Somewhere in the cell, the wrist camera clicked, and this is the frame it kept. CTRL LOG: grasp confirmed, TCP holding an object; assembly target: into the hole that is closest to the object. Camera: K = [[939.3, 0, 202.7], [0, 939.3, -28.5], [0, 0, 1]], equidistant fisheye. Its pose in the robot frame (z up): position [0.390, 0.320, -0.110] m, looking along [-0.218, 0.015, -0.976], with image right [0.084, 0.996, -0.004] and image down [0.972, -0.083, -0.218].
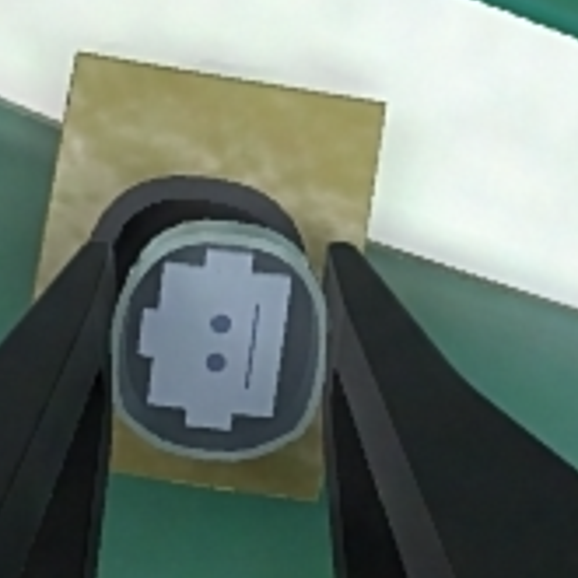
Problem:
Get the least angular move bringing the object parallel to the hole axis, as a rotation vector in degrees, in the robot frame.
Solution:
[-2, -7, 0]
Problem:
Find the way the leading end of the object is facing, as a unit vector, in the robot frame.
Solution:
[-0.12, 0.03, -0.99]
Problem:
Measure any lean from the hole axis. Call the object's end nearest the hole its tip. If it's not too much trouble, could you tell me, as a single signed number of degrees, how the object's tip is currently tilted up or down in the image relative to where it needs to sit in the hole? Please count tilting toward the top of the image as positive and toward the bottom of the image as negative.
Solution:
+7°
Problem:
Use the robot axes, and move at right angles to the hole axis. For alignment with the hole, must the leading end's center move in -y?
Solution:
Yes
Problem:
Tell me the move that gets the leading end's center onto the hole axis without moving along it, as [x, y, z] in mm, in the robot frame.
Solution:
[-0.3, -3.8, 0.0]
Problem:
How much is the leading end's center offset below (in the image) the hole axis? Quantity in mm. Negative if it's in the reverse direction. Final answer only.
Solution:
0
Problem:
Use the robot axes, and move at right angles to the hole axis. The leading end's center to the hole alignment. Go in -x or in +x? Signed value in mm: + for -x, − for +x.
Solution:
0
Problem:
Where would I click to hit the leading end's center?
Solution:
(218, 329)
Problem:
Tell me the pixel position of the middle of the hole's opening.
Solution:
(192, 304)
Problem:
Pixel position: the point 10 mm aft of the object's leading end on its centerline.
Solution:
(218, 352)
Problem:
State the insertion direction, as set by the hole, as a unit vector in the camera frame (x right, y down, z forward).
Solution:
[0.00, 0.22, 0.98]
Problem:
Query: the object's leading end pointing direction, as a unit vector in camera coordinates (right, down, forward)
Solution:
[0.02, 0.10, 0.99]
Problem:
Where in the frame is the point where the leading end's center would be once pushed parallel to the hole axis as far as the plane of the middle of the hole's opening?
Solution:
(216, 304)
